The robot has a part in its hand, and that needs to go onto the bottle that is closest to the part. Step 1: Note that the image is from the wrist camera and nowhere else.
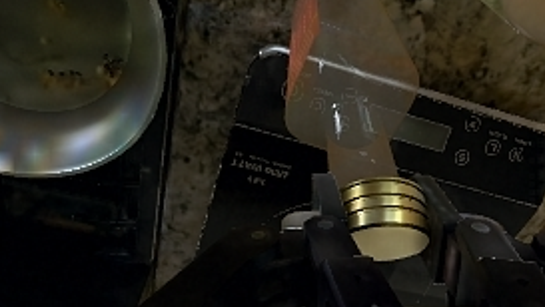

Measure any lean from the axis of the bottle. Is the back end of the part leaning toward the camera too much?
No
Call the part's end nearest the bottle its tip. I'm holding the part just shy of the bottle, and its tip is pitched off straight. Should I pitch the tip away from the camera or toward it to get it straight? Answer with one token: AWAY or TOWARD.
AWAY
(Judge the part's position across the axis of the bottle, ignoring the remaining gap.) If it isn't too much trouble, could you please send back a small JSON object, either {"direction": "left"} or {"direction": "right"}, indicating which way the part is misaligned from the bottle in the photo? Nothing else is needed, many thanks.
{"direction": "right"}
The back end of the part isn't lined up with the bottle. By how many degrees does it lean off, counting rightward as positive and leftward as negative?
-4°
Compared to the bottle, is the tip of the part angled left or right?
Right.
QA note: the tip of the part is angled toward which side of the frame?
Right
